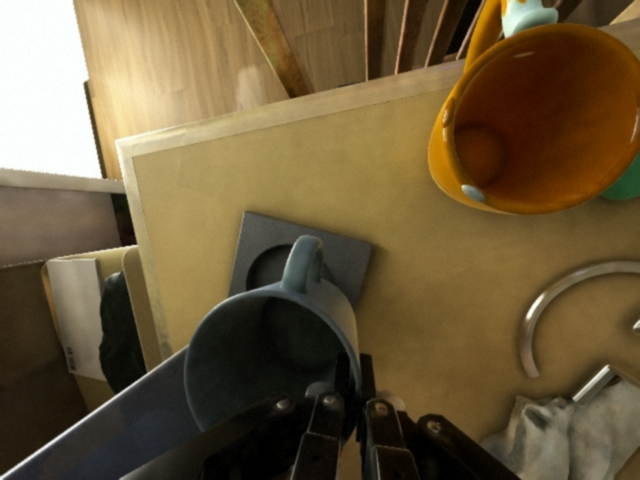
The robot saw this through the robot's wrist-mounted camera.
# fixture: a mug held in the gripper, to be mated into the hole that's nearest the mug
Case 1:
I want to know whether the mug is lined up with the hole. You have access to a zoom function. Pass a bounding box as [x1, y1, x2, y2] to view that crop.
[210, 170, 490, 450]
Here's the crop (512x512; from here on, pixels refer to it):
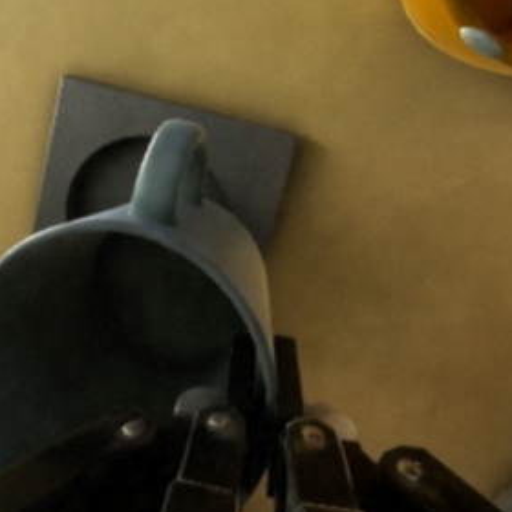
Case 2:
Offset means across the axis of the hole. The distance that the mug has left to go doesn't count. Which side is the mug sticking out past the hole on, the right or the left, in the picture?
right
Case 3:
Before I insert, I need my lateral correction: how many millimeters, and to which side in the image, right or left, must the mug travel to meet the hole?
22.5 mm, left
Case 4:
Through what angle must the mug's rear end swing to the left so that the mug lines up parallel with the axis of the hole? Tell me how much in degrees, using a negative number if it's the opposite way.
1
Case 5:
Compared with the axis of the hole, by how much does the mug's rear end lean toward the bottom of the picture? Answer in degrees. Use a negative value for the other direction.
-6
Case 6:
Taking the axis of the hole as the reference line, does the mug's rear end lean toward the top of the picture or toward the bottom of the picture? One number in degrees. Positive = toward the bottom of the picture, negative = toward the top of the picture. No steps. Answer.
-6
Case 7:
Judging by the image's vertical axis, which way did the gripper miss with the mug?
Down
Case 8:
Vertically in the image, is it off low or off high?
Low
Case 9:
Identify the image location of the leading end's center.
[177, 280]
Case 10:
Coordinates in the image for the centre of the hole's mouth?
[145, 219]
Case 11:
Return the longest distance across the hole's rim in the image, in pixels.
170
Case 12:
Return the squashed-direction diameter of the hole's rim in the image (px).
157
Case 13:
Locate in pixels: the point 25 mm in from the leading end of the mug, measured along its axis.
[164, 301]
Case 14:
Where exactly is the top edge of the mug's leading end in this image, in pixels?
[179, 192]
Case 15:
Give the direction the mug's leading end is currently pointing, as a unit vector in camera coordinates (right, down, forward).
[0.16, -0.01, 0.99]
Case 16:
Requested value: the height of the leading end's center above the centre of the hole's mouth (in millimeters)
26.1
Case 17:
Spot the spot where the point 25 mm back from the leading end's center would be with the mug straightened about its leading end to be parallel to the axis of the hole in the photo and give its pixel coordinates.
[163, 307]
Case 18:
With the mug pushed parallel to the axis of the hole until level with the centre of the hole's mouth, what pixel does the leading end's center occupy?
[189, 257]
